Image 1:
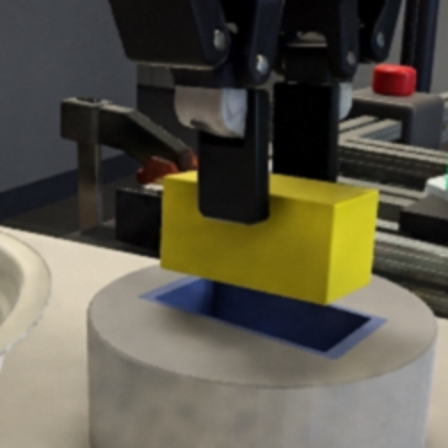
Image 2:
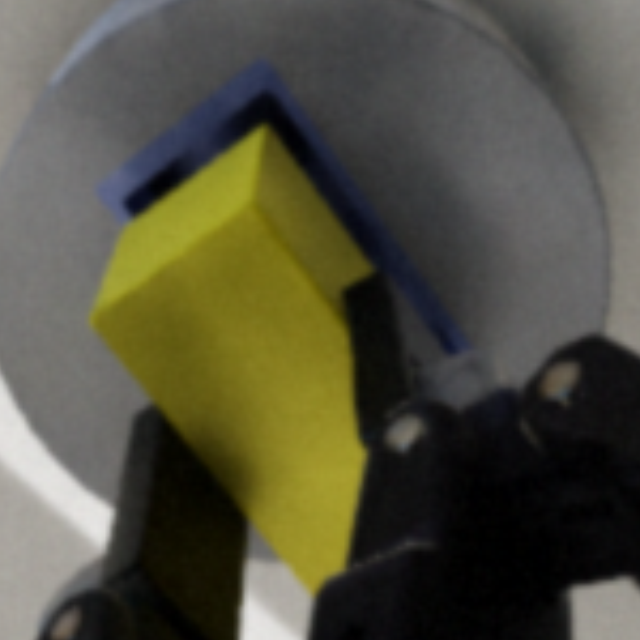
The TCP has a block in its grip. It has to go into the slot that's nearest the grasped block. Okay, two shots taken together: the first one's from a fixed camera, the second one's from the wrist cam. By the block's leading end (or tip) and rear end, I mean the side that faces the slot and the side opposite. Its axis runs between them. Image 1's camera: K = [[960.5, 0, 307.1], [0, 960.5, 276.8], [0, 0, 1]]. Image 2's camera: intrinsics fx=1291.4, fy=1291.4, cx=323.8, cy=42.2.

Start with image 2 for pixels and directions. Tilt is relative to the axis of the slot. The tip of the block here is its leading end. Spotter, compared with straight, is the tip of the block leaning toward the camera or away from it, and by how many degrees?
Toward the camera, 5°
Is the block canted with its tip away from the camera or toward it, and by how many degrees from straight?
Tip toward the camera, 5°
